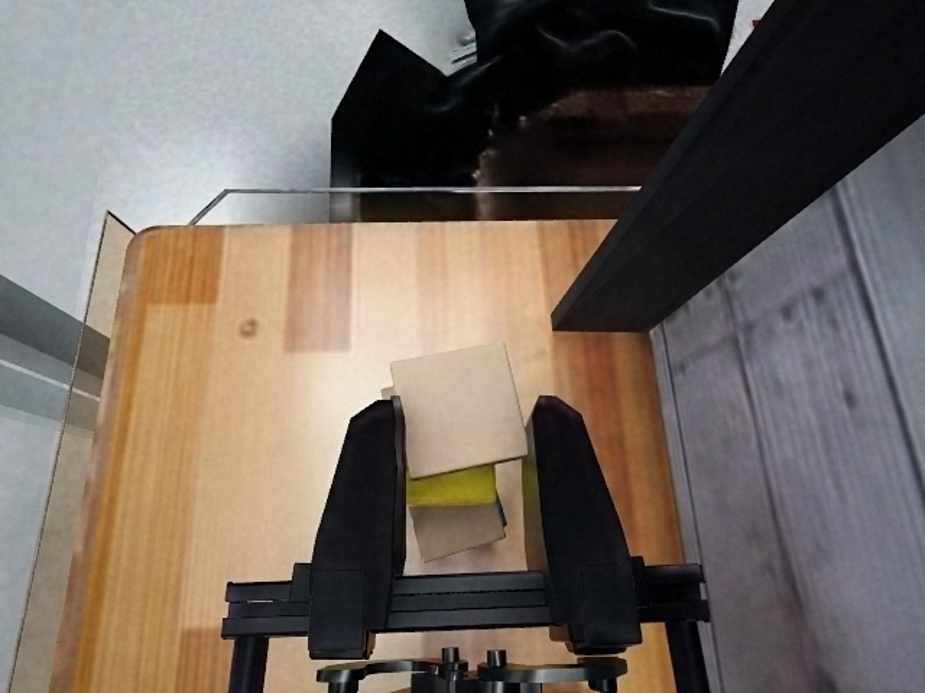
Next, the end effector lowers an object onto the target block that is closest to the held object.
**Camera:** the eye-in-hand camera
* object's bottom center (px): (456, 416)
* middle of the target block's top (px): (444, 453)
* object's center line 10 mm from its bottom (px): (458, 409)
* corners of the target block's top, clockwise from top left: (393, 406), (493, 405), (497, 502), (391, 505)
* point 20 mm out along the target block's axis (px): (446, 444)
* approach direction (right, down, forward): [-0.06, 0.30, 0.95]
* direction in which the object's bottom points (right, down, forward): [-0.07, 0.28, 0.96]
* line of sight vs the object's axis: 9.4°

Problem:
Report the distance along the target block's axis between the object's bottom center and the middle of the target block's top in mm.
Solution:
Unclear when looking along the axis: about 6 to 23 mm. A look from the side would help.

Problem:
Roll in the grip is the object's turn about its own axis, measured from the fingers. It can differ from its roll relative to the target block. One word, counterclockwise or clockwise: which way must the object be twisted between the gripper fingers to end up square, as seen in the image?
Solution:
clockwise

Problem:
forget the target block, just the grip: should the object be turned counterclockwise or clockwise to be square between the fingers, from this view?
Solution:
clockwise

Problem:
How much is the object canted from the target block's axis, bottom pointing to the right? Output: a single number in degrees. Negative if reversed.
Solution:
-0.3

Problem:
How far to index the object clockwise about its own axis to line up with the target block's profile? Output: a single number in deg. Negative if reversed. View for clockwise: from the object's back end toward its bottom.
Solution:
10.6

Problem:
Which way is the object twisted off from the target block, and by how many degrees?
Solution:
Counterclockwise, 10.6°

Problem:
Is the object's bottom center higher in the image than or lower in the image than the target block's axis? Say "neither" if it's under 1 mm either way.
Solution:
higher

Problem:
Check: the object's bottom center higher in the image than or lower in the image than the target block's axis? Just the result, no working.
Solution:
higher

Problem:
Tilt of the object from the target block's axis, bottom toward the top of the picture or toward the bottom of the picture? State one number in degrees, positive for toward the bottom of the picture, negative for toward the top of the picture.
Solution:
-1.5

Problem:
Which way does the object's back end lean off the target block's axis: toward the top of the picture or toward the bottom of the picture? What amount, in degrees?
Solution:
down, 1.5°
